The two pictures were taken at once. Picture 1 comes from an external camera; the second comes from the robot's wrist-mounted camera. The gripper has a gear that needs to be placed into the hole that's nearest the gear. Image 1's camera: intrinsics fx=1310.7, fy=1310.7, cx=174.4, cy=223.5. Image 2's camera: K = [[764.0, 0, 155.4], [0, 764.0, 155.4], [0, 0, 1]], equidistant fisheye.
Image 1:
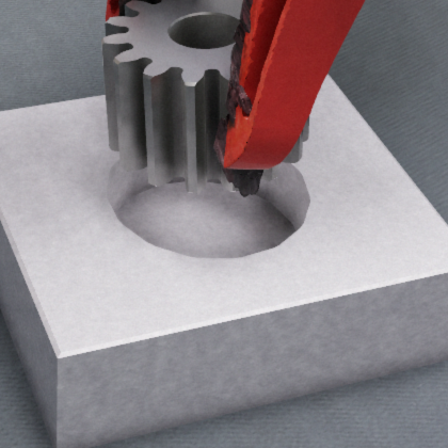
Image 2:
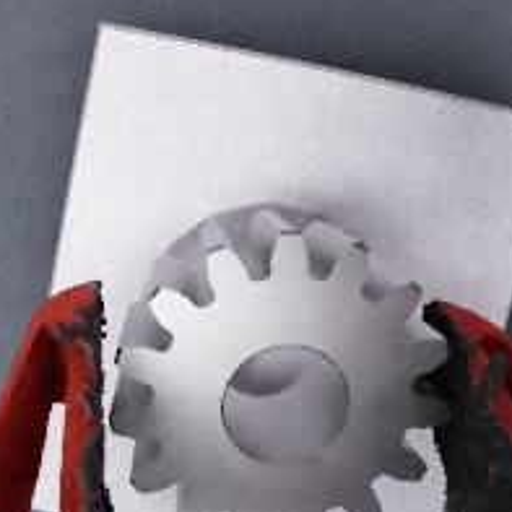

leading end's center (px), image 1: (208, 137)
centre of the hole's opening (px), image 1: (208, 190)
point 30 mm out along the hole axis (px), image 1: (219, 78)
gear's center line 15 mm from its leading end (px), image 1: (207, 76)
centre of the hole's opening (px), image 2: (267, 332)
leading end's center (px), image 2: (262, 349)
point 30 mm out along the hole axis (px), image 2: (269, 396)
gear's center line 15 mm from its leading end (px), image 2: (275, 379)
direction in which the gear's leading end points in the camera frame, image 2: [0.02, -0.02, 1.00]
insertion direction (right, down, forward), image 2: [0.13, -0.06, 0.99]
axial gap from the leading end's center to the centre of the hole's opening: 16 mm
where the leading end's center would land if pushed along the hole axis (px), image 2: (261, 320)
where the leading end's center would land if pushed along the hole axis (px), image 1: (202, 196)
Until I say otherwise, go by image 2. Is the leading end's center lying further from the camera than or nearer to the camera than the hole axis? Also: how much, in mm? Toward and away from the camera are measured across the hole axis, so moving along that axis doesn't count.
2 mm nearer
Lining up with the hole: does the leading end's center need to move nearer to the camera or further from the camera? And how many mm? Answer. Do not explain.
2 mm further
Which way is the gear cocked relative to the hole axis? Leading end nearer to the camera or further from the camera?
further
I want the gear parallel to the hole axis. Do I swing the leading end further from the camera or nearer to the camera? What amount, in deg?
2 degrees nearer
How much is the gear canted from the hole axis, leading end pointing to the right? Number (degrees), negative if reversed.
-6
